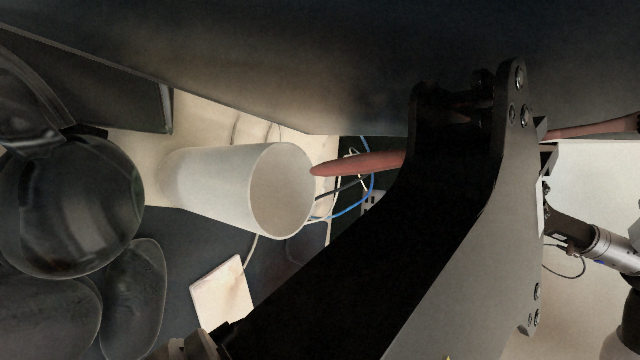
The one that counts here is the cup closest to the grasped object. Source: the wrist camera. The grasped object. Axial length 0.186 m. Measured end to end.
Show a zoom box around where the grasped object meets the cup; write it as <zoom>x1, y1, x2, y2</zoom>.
<zoom>170, 30, 410, 270</zoom>
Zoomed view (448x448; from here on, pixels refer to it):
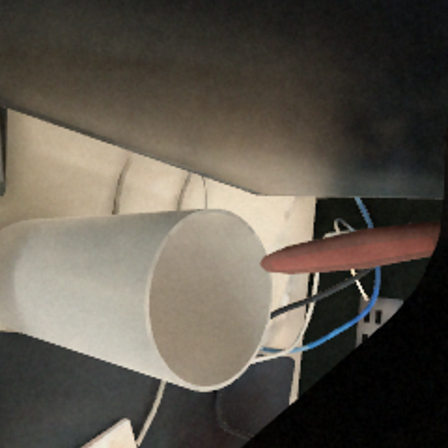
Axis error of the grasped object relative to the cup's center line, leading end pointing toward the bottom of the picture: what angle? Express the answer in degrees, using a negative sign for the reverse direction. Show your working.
Leading end at (261, 264)
50 mm back along its center line: (373, 247)
If it were straight, that would be at (373, 270)
The difference has a component of 23.4 px toward the top of the picture
At about 2.86 px/mm, that's 23.4 / 2.86 = 8.2 mm
Its tail end leans asin(8.2 / 50) = 9° that way, so its leading end points toward the bottom of the picture
So: 9
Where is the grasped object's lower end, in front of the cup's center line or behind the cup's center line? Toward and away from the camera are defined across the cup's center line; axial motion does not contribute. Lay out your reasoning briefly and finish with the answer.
Leading end at (261, 264), cup at (217, 300)
Gap along the axis ≈ 12.9 mm
Pushed straight in, it lands at (237, 263)
Its miss has a component of 16.3 px away from the viewer
Scale that way ≈ 1.62 px/mm
Offset = 16.3 / 1.62 = 10.1 mm
So: Behind
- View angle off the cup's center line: 47°
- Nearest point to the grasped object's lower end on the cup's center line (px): (241, 303)
